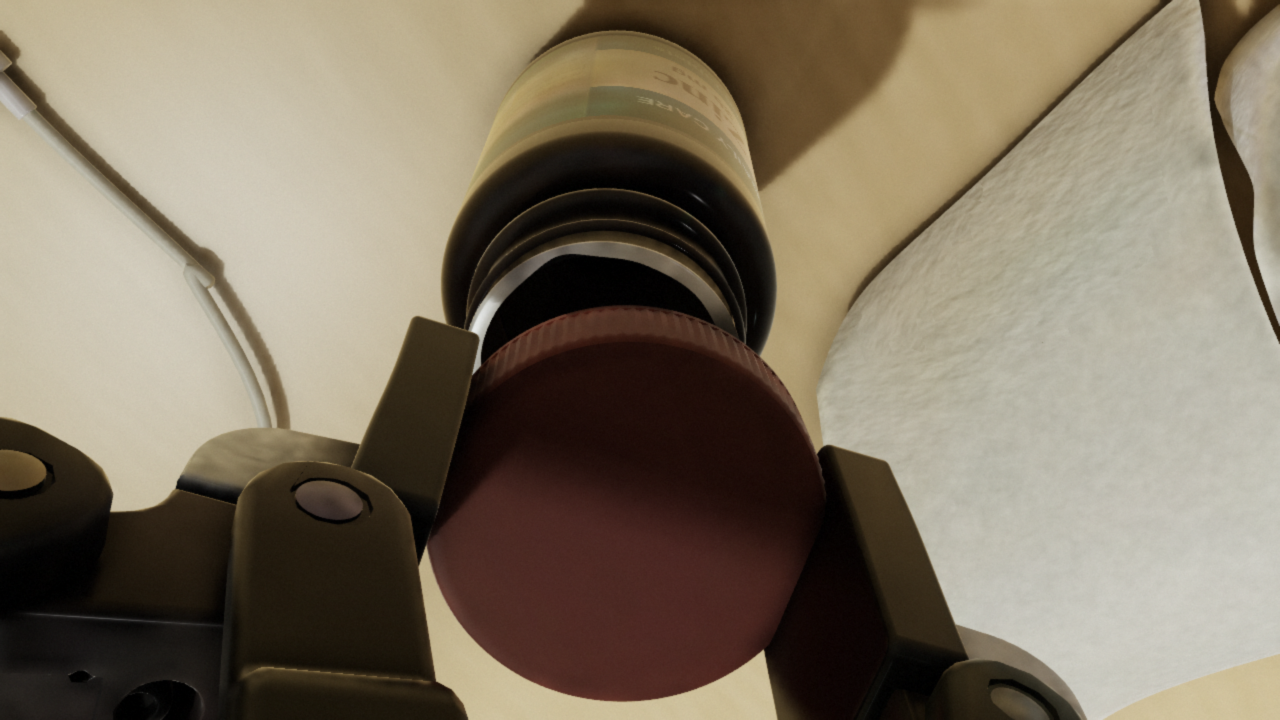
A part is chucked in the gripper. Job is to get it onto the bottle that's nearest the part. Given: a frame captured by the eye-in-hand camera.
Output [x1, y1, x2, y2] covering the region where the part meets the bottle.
[340, 80, 960, 700]
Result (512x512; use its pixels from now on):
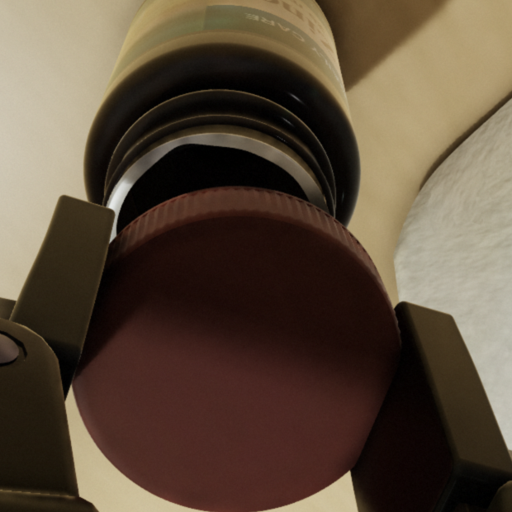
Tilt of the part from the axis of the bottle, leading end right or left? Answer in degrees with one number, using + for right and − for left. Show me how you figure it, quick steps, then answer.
Leading end at (234, 335)
10 mm back along its center line: (237, 369)
If it were straight, that would be at (232, 380)
The difference has a component of 3.7 px right
At about 8.18 px/mm, that's 3.7 / 8.18 = 0.5 mm
Its back end leans asin(0.5 / 10) = 3° that way, so its leading end points left
Answer: -3
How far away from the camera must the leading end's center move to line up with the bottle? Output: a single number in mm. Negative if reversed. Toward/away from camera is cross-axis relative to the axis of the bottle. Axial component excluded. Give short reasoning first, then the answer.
Leading end at (234, 335), bottle at (217, 242)
Gap along the axis ≈ 23.4 mm
Pushed straight on, it lands at (237, 250)
Its miss has a component of 7.1 px away from the camera
Scale that way ≈ 5.83 px/mm
Offset = 7.1 / 5.83 = 1.2 mm
Answer: -1.2
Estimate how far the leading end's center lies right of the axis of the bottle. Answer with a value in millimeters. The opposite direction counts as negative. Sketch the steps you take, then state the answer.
Leading end at (234, 335), bottle at (217, 242)
Gap along the axis ≈ 23.4 mm
Pushed straight on, it lands at (237, 250)
Its miss has a component of 20.9 px right
Scale that way ≈ 6.62 px/mm
Offset = 20.9 / 6.62 = 3.2 mm
Answer: +3.2
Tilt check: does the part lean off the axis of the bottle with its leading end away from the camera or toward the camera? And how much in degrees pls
9° away
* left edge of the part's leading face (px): (77, 330)
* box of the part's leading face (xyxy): [77, 185, 389, 471]
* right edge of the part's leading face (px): (389, 340)
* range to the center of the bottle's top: 15.5 cm
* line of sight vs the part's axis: 25°
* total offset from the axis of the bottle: 3.4 mm
